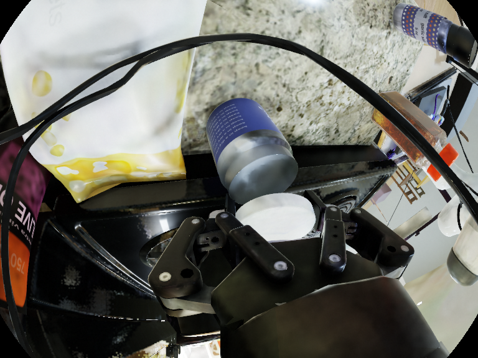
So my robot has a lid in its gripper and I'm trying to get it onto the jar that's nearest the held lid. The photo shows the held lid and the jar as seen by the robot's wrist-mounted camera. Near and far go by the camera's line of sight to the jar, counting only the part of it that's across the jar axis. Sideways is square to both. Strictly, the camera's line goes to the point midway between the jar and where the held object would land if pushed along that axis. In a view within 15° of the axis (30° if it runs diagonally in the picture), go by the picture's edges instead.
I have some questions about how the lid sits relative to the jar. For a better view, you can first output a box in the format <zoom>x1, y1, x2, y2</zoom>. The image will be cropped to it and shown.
<zoom>190, 130, 340, 280</zoom>
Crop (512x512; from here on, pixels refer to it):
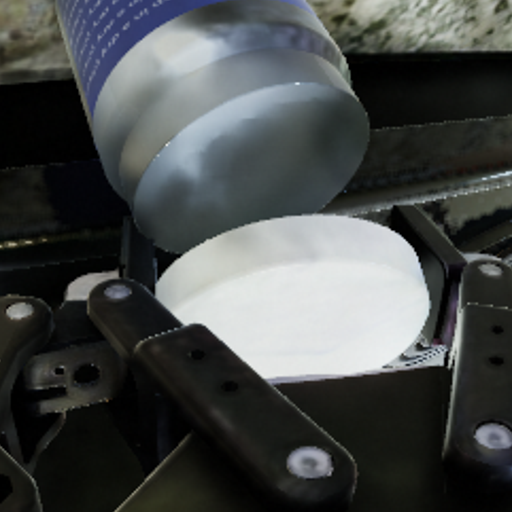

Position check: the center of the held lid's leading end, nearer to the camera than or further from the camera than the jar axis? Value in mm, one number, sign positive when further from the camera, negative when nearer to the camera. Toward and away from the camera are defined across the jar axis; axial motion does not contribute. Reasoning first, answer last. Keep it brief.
Leading end at (287,303), jar at (257,181)
Gap along the axis ≈ 20.6 mm
Pushed straight on, it lands at (255,235)
Its miss has a component of 46.9 px further from the camera
Scale that way ≈ 2.1 px/mm
Offset = 46.9 / 2.1 = 22.3 mm
Answer: +22.3

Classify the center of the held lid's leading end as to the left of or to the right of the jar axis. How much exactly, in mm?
left, 5.9 mm

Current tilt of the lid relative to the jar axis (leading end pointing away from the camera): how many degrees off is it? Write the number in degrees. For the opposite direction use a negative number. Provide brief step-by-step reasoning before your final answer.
Leading end at (287,303)
10 mm back along its center line: (293,339)
If it were straight, that would be at (303,338)
The difference has a component of 2.4 px nearer to the camera
At about 1.34 px/mm, that's 2.4 / 1.34 = 1.8 mm
Its rear end leans asin(1.8 / 10) = 10° that way, so its leading end points further from the camera
Answer: +10

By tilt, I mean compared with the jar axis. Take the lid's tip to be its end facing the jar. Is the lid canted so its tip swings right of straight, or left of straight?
Right

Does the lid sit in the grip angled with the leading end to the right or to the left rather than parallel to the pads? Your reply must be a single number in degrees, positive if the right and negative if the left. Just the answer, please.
-1

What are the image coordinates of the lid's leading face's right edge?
(420,264)

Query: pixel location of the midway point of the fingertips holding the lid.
(270,236)

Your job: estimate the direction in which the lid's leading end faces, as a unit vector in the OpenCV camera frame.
[-0.04, -0.71, 0.70]

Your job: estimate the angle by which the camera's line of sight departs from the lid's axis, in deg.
59°

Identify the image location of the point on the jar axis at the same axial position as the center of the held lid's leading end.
(294,256)
